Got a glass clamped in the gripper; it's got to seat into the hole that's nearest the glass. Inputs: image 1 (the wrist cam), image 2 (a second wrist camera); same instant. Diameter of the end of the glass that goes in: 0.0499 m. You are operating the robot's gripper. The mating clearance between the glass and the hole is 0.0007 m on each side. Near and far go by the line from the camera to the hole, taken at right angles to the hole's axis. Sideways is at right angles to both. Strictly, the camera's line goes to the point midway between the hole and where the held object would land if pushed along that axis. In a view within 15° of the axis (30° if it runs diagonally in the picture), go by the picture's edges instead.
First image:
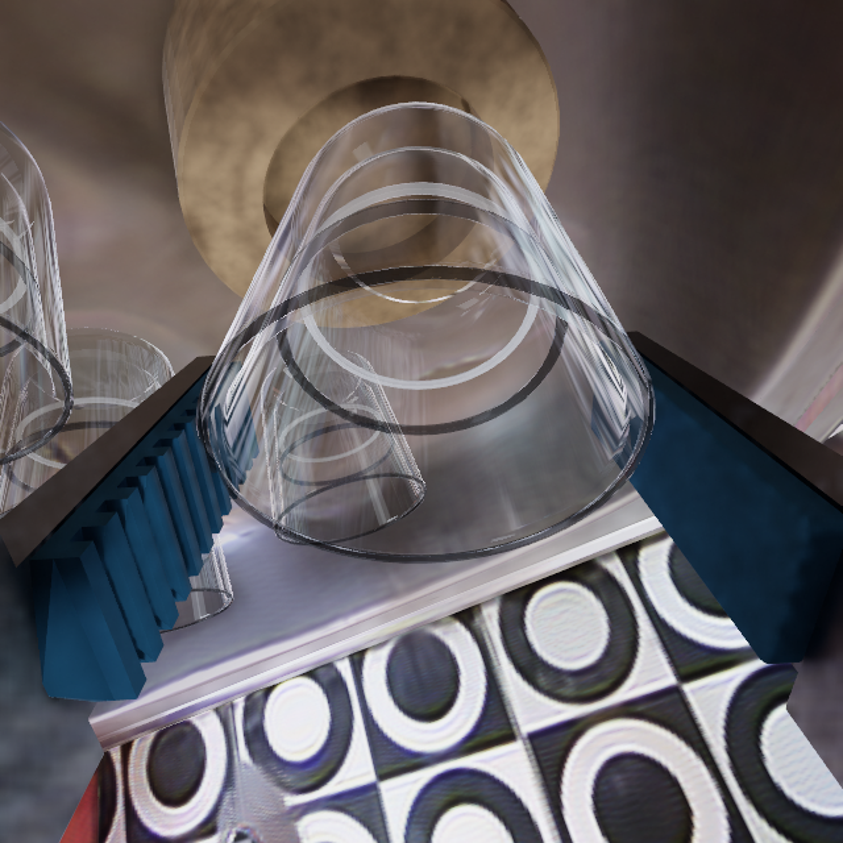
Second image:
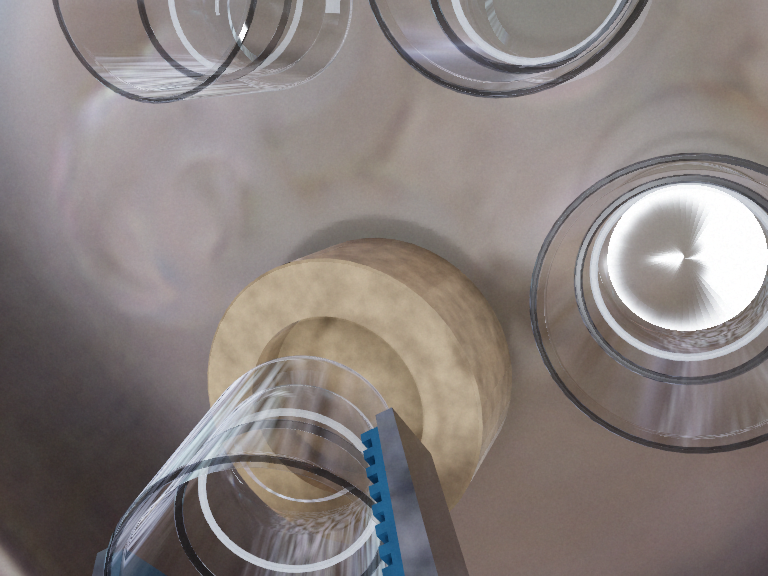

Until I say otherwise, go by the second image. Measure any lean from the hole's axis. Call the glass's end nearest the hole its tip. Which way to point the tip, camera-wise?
Toward the camera.

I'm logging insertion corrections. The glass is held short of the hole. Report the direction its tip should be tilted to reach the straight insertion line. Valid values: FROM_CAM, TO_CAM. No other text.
TO_CAM

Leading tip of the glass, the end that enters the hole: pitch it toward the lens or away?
Toward the lens

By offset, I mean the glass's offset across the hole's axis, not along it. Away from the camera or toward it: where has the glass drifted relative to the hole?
Away from it

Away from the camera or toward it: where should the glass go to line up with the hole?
Toward it

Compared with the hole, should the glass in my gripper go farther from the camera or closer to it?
It should go closer to the camera.

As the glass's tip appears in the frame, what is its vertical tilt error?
Tip tilted up

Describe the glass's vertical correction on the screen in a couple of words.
Move it up

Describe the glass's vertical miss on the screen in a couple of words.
Too far down

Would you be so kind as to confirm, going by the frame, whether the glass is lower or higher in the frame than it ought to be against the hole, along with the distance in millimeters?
Lower, 1 mm
